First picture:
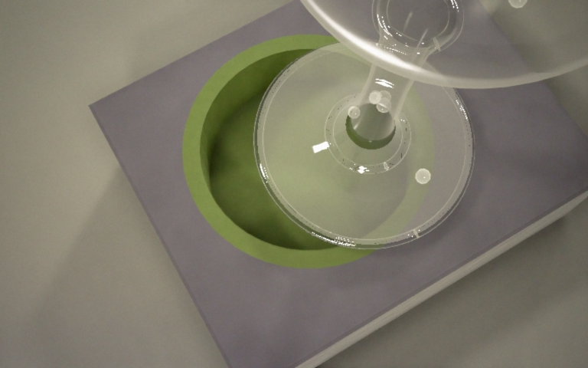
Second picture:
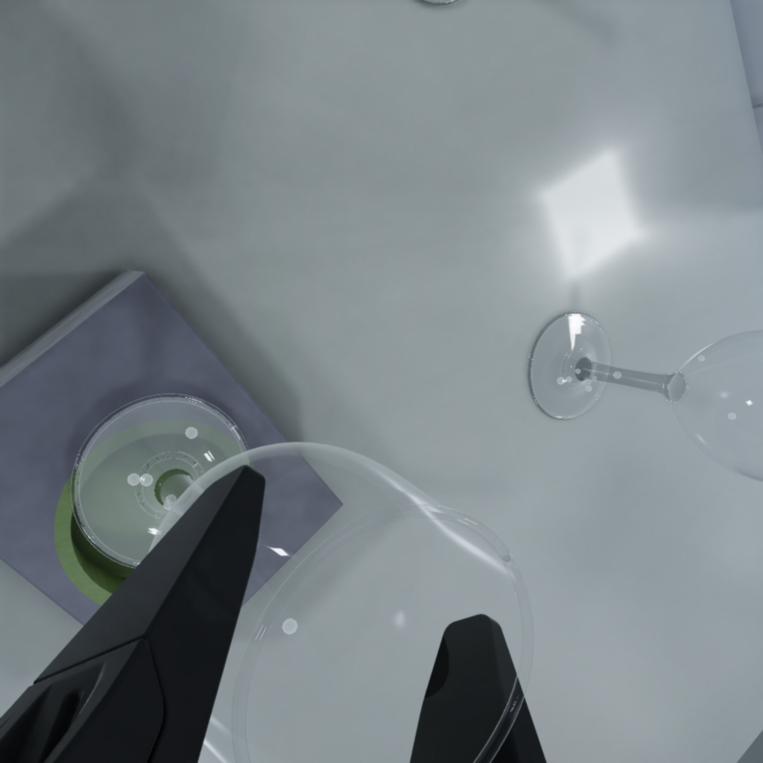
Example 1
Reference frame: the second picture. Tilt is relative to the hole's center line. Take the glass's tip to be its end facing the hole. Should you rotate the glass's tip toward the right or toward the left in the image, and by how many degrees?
Toward the right, 3°
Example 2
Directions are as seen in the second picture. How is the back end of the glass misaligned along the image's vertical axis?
Tilted up
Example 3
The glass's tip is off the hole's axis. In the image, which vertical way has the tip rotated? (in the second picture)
Down
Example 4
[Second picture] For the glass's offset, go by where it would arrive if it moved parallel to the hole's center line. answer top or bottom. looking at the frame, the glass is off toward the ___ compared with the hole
top
